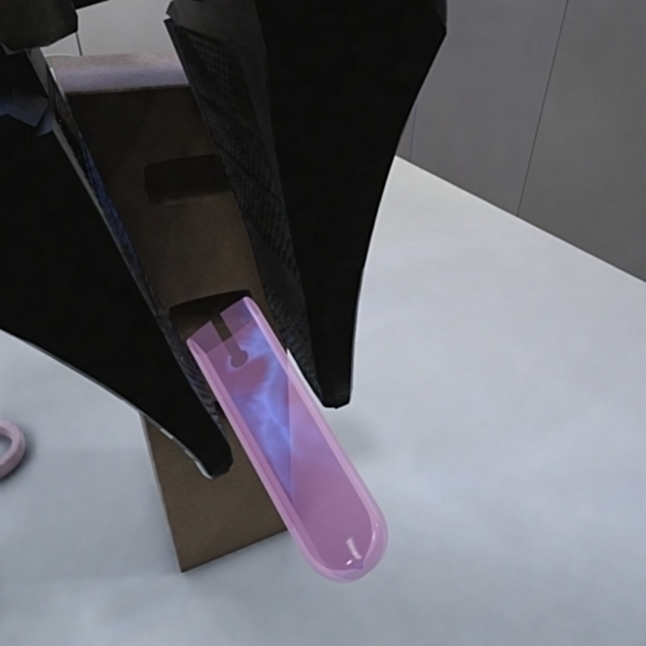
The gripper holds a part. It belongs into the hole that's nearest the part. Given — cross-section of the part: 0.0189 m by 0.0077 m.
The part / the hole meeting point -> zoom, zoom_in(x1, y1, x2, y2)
zoom_in(80, 190, 430, 540)
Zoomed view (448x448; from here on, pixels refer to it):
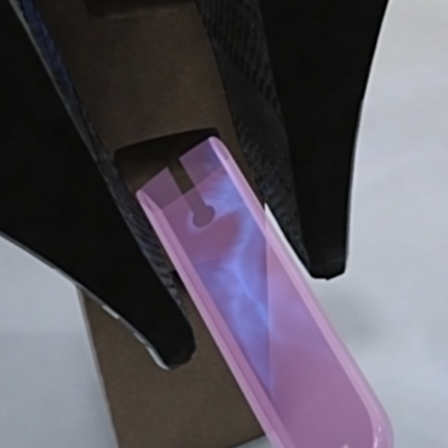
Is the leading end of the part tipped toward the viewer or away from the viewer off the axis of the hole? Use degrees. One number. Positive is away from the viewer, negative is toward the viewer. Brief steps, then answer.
If it were straight, the part would be seen about 37° from end-on
It's seen about 38° from end-on
Its rear end leans 38 - 37 = 1° away from the viewer, so its leading end points toward the viewer
=> -1
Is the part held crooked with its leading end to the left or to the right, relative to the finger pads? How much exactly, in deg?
Left, 1 degree
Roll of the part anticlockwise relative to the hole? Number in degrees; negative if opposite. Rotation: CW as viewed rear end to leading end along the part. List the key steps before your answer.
Across its leading end, its midline runs from [143, 204] to [223, 145]
Matched to the hole, that would run from [134, 187] to [230, 163]
So it's rolled about 28° anticlockwise
=> +28
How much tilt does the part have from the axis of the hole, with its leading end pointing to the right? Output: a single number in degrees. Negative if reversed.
0
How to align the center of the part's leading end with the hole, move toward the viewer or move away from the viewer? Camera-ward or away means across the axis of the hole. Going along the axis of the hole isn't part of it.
Toward
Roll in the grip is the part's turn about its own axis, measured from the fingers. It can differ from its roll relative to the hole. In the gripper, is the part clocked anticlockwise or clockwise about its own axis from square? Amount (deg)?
Anticlockwise, 15 degrees
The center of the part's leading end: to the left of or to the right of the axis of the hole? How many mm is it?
Right, 0.7 mm
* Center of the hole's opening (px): [169, 156]
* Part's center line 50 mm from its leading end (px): [295, 370]
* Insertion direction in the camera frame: [-0.43, -0.52, 0.74]
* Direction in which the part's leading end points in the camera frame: [-0.44, -0.53, 0.72]
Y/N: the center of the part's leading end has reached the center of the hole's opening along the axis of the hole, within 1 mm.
No
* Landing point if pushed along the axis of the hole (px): [176, 161]
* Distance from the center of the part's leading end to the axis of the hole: 1.9 mm
